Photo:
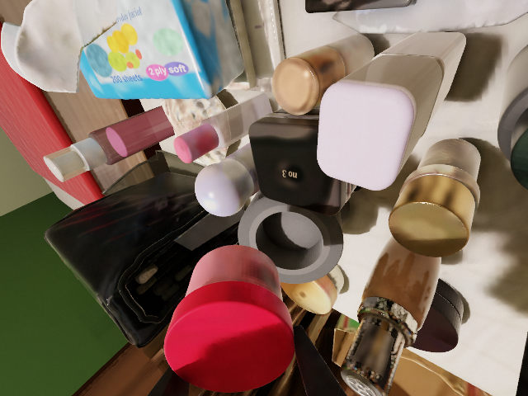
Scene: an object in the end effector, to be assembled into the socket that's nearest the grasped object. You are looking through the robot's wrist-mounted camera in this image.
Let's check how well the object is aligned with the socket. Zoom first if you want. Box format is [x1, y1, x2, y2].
[100, 86, 410, 396]
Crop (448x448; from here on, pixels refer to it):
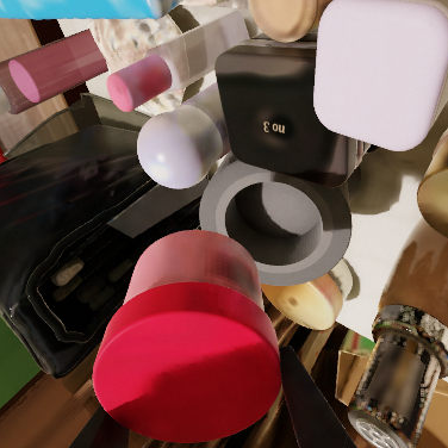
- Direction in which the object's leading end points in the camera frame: [-0.05, -0.39, 0.92]
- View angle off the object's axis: 40°
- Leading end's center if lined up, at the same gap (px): (252, 310)
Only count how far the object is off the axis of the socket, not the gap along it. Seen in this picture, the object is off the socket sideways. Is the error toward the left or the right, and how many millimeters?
Toward the left, 24.6 mm
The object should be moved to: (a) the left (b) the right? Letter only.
b
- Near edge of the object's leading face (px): (210, 229)
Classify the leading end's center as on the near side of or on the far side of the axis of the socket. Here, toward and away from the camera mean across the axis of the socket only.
Near side
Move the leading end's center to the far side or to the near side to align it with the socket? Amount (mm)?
Far side, 4.5 mm
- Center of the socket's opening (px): (272, 225)
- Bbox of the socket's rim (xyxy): [224, 181, 322, 265]
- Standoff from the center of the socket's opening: 61.4 mm
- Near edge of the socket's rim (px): (287, 184)
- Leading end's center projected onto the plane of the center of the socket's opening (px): (231, 204)
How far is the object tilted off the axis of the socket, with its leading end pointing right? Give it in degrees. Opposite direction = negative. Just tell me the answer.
-14
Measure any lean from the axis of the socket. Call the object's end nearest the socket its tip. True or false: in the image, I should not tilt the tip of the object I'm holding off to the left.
True
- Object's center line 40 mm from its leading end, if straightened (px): (156, 371)
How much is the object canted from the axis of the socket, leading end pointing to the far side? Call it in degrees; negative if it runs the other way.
5
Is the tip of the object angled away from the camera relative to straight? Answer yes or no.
yes
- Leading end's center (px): (196, 281)
